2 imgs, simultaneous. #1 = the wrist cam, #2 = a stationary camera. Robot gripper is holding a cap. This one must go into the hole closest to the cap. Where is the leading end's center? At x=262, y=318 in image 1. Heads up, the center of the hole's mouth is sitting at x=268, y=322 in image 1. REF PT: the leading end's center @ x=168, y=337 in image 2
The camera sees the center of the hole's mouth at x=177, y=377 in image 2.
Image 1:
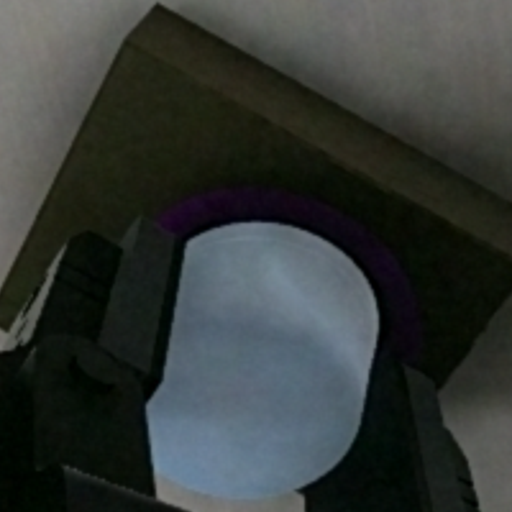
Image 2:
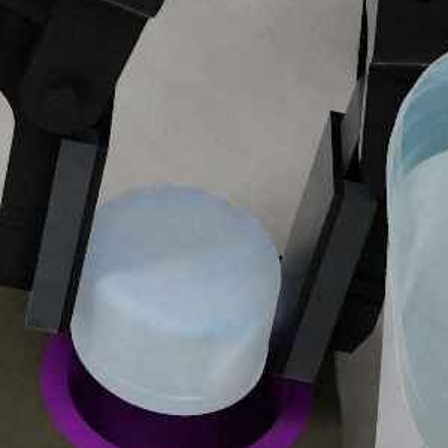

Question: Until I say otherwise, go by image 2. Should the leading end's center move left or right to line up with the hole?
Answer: Right
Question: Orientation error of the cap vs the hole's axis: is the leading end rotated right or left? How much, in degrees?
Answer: Left, 8 degrees
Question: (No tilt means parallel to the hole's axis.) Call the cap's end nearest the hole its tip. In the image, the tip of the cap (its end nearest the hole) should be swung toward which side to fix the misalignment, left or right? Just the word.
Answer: right
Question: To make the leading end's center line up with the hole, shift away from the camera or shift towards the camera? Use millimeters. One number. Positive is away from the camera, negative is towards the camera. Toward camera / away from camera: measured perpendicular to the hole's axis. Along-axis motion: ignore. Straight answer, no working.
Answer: -4
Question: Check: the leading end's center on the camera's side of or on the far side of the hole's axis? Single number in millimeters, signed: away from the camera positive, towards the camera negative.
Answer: +4
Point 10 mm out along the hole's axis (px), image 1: x=253, y=362
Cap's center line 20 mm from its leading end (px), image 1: x=247, y=415
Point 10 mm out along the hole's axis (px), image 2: x=181, y=336
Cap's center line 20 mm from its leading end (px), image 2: x=194, y=254
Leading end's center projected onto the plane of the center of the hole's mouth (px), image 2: x=166, y=358
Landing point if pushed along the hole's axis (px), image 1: x=270, y=298
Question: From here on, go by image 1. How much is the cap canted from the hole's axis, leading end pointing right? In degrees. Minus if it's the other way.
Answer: -8
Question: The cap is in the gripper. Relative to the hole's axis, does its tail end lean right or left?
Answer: Right
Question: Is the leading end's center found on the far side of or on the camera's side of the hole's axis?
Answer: Camera's side
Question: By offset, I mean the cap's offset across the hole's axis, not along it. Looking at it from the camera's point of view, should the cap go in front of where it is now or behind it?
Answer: behind
